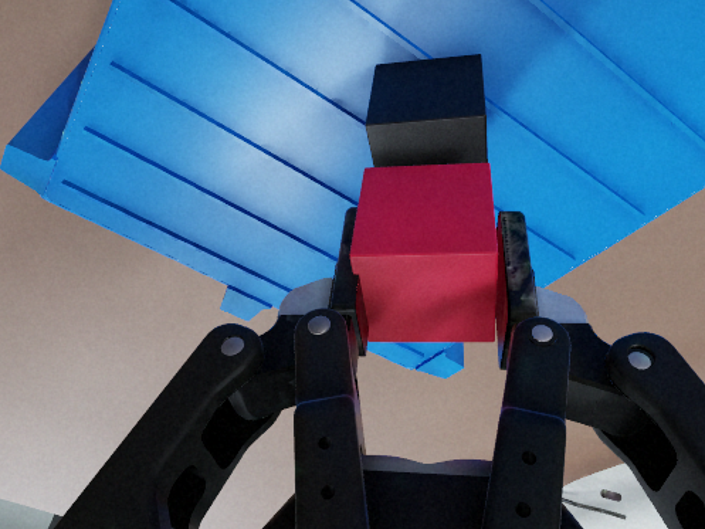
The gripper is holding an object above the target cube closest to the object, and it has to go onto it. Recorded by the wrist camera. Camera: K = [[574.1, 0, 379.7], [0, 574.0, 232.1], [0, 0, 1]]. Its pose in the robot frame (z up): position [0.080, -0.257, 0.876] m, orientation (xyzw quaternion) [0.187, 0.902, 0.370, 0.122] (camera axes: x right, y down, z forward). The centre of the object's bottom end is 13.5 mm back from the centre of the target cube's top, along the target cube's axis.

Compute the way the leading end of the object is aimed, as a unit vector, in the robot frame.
[0.01, 0.03, -1.00]
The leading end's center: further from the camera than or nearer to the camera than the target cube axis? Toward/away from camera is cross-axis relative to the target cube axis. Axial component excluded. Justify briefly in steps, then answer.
Leading end at [429, 211], target cube at [430, 167]
Gap along the axis ≈ 13.5 mm
Pushed straight on, it lands at [430, 182]
Its miss has a component of 14.8 px further from the camera
Scale that way ≈ 2.47 px/mm
Offset = 14.8 / 2.47 = 6.0 mm
So: further
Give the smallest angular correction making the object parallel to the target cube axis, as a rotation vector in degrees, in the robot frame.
[-2, 1, 0]
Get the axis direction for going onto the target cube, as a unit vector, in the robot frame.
[0.00, 0.00, -1.00]
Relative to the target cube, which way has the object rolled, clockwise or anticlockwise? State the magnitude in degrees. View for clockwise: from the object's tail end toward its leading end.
clockwise, 2°
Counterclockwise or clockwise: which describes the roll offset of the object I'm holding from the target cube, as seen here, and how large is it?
Clockwise, 2°.
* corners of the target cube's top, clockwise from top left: [363, 124], [486, 114], [489, 205], [382, 212]
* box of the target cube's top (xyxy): [363, 114, 489, 212]
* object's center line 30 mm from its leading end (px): [427, 287]
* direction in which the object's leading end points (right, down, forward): [0.08, -0.69, 0.72]
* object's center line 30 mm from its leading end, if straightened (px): [427, 289]
